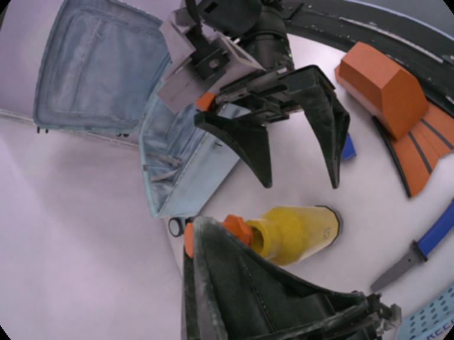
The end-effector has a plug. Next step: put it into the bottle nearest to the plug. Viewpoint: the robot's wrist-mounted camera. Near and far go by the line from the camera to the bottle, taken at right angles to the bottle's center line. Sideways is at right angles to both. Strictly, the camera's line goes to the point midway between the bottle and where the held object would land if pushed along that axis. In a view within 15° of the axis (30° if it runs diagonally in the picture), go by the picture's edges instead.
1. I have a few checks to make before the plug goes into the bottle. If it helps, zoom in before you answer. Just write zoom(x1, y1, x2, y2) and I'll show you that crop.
zoom(170, 170, 310, 310)
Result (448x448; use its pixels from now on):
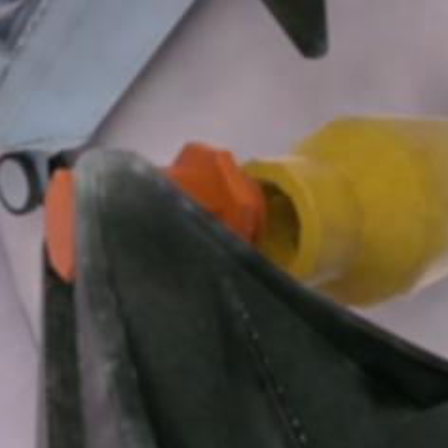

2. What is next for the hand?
Swing the plug's rear end 14° to the near side, pivoting on its leading end. Shift the plug 5.2 mm toward the bottom of the picture. Then slide it straight in.
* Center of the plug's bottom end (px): (241,211)
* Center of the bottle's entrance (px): (258,230)
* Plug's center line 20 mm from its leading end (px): (166,218)
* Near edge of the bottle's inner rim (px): (299,224)
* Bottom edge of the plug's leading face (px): (247,253)
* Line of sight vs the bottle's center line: 40°
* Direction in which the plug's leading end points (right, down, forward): [0.87, 0.09, 0.48]
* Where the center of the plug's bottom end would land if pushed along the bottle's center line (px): (255,209)
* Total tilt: 14°
